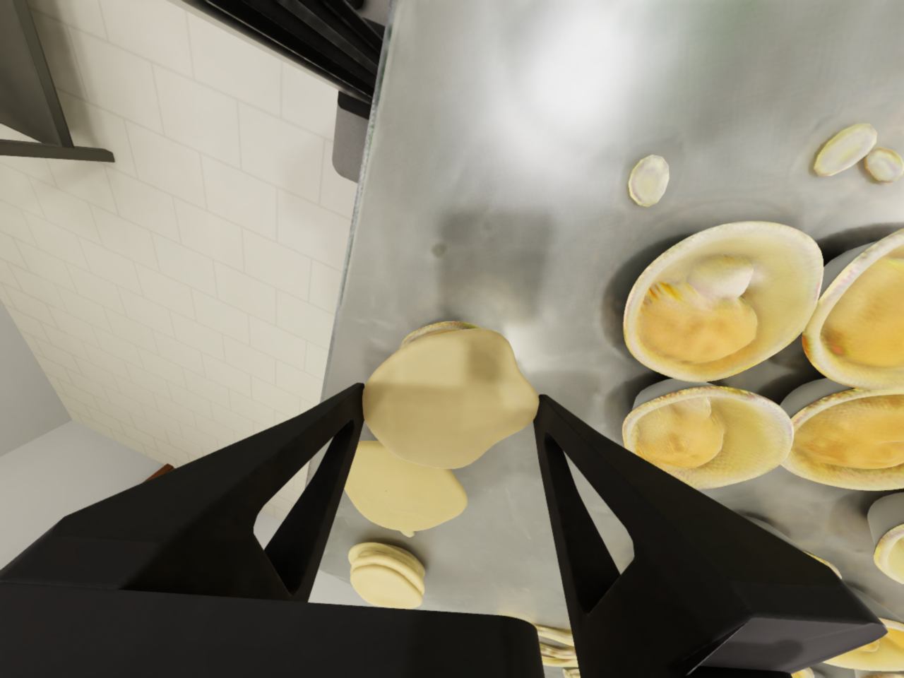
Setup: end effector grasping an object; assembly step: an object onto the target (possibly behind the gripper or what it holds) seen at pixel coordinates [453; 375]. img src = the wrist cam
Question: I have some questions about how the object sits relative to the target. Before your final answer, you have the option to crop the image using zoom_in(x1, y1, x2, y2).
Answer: zoom_in(270, 190, 550, 470)
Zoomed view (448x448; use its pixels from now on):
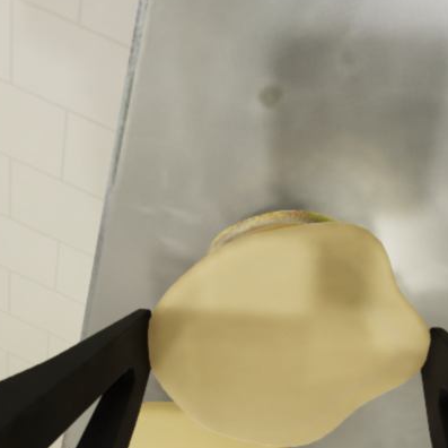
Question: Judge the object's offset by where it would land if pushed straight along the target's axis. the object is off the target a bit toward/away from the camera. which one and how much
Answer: away, 1.3 mm
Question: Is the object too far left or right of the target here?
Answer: right
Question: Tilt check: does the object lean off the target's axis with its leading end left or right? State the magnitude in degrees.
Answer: Left, 11°
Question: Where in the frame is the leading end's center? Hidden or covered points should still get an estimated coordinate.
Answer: (295, 327)
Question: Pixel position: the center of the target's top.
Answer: (293, 297)
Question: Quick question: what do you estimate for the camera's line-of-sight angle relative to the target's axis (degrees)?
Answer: 38°
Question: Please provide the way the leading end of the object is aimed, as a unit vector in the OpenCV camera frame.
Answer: [0.03, -0.48, 0.87]
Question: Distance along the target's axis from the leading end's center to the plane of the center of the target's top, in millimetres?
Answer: 9.4 mm
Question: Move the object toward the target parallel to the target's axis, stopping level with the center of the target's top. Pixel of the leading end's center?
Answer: (303, 305)
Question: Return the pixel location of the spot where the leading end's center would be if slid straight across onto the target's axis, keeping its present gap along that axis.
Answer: (285, 318)
